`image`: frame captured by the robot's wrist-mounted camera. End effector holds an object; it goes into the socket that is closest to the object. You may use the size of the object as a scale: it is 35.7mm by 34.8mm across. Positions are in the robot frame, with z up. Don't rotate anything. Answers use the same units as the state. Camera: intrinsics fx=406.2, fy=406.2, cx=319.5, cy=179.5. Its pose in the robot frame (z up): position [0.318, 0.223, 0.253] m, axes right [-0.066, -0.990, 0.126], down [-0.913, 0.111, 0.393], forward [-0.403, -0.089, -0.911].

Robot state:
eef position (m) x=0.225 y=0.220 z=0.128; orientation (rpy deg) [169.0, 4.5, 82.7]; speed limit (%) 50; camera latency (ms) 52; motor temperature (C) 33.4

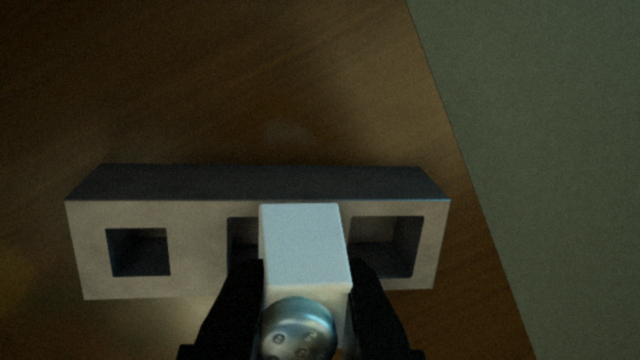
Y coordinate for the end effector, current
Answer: 0.220 m

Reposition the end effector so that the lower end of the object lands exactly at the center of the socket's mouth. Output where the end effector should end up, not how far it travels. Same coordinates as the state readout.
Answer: x=0.219 y=0.235 z=0.127
